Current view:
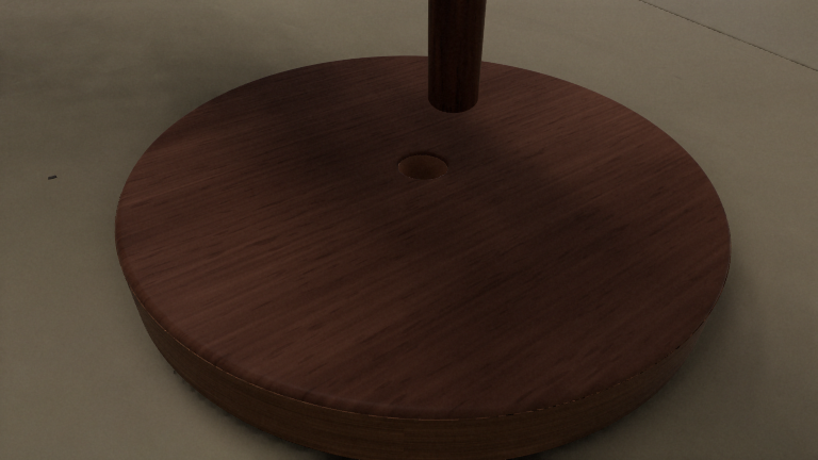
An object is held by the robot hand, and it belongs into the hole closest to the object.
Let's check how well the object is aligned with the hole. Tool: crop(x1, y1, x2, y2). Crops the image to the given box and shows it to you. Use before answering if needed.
crop(280, 0, 590, 310)
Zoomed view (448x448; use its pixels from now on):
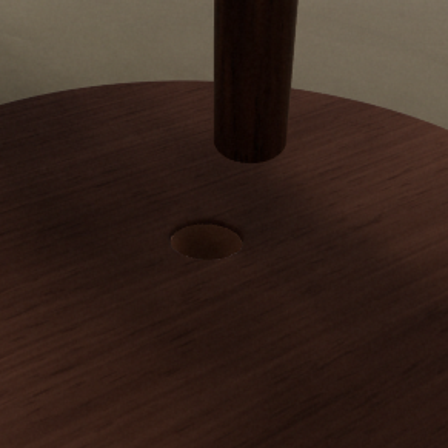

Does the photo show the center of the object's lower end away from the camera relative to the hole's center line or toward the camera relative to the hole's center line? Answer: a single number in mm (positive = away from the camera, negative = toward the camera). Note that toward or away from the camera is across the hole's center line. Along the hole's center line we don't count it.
2.6

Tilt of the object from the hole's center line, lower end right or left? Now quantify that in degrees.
right, 2 deg

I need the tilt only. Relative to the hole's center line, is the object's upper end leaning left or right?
left

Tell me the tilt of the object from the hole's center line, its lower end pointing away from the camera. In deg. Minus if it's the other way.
10

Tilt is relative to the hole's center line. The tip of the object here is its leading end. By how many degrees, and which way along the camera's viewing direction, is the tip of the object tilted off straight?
10° away from the camera
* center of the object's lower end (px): (249, 143)
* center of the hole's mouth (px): (206, 237)
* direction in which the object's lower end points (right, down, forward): [0.02, 0.67, 0.75]
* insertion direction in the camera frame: [-0.02, 0.78, 0.62]
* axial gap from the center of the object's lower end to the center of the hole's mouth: 17.1 mm
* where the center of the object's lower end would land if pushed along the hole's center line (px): (243, 232)
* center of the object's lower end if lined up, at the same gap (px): (210, 148)
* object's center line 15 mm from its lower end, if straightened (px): (256, 53)
